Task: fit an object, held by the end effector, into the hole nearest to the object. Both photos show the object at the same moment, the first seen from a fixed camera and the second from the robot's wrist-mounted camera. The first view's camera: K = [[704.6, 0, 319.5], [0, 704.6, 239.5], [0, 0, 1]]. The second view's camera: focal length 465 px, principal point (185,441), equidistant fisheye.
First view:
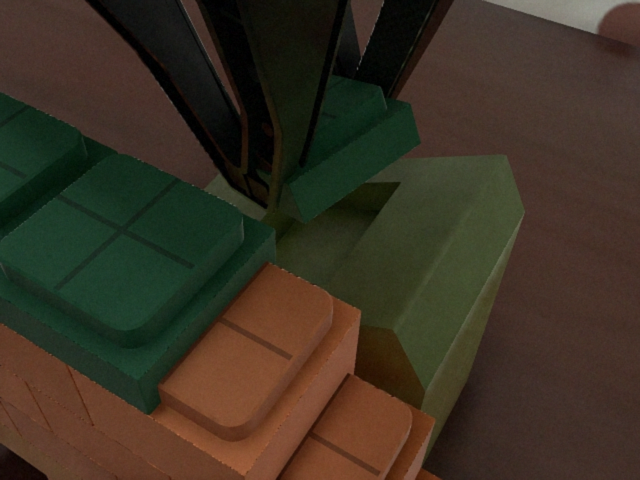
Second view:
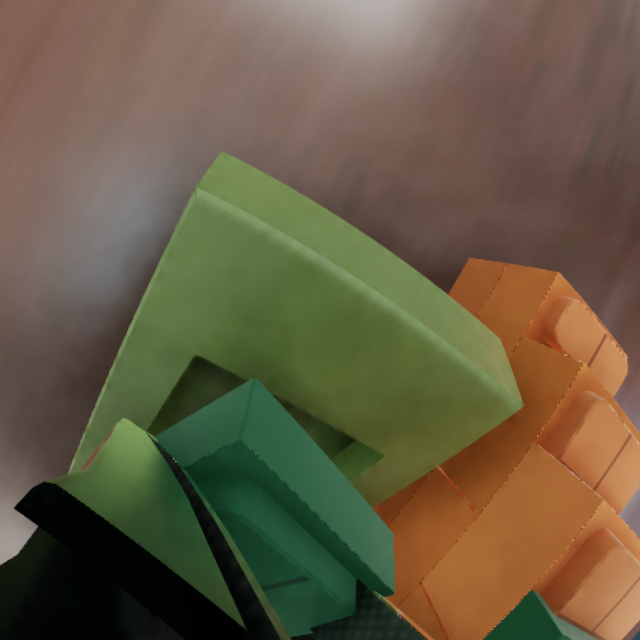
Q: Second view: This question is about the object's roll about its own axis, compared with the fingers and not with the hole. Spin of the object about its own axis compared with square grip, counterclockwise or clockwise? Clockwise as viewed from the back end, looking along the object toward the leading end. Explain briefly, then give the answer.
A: Across its leading end, its midline runs from (156,435) to (302,563)
Square in the fingers, that would run from (144,443) to (315,558)
So it's rolled about 9° clockwise
Final answer: clockwise

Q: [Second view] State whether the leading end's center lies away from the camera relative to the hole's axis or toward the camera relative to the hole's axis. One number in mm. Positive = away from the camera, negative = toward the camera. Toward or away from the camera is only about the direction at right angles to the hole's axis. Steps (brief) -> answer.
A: The second view: leading end at (238,507), hole at (243,462)
The first view: leading end at (321,163), hole at (307,228)
Let g be the gap along the axis, d the offset away from the second view's camera, and s the offset to the right in the second view
s ≈ 0.7 mm
In the second view it looks 6.1 mm out along the axis: 0.8 g + 0.59 d = 6.1
In the first view it looks 9.3 mm across the axis (right is positive): -0.88 d - 0.47 s = 9.3
Solving: g = 15.7 mm, d = -10.9 mm
Final answer: -10.9

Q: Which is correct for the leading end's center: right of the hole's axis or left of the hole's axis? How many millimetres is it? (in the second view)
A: 0.7 mm right

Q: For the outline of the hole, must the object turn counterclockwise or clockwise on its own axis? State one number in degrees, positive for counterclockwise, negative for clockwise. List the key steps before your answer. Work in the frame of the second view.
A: Across its leading end, its midline runs from (156,435) to (302,563)
Matched to the hole, that would run from (135,455) to (328,551)
So it's rolled about 20° clockwise
Final answer: +20

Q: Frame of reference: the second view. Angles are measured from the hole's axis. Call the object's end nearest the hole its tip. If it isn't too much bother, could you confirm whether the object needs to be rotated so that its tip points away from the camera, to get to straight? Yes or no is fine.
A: No

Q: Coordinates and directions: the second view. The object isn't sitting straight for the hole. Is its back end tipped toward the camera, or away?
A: Toward
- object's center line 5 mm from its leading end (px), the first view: (313,144)
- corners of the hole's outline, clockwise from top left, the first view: (292,183), (401,181), (326,285), (214,273)
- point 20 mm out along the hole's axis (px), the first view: (269,158)
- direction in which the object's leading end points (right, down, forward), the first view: [0.31, 0.78, 0.55]
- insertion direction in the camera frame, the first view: [0.41, 0.75, 0.52]
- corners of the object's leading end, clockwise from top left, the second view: (87,476), (255,376), (394,534), (227,582)
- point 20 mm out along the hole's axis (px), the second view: (220,566)
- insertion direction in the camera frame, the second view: [0.24, -0.76, 0.60]
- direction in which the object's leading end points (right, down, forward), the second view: [0.25, -0.69, 0.68]
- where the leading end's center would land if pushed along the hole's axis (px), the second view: (255,422)
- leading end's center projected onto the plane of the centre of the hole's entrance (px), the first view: (349,219)
